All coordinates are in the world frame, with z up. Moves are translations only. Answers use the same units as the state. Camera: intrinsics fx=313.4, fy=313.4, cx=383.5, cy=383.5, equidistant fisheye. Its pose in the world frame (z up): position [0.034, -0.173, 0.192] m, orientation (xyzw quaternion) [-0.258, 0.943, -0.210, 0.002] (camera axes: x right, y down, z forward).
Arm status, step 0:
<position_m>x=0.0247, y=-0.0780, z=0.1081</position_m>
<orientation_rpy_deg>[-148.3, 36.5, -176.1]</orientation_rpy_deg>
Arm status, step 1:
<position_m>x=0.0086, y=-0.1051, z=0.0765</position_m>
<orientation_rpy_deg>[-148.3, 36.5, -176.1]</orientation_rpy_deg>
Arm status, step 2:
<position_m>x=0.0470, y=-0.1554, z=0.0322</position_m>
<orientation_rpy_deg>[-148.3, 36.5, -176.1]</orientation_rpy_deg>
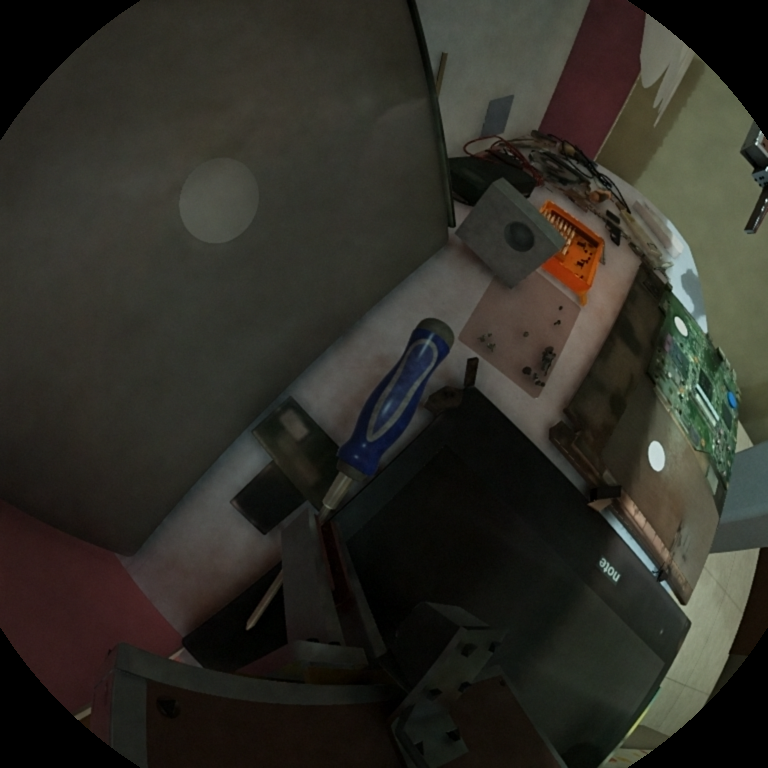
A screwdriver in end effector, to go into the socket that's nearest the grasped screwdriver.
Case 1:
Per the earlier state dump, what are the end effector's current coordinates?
x=0.0470, y=-0.1554, z=0.0322
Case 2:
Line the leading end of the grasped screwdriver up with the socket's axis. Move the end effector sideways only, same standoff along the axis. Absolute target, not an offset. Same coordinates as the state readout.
x=0.0524, y=-0.1565, z=0.0328
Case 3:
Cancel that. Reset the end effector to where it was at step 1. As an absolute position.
x=0.0086, y=-0.1051, z=0.0765
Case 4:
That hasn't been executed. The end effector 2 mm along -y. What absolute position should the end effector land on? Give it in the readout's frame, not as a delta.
x=0.0470, y=-0.1574, z=0.0322
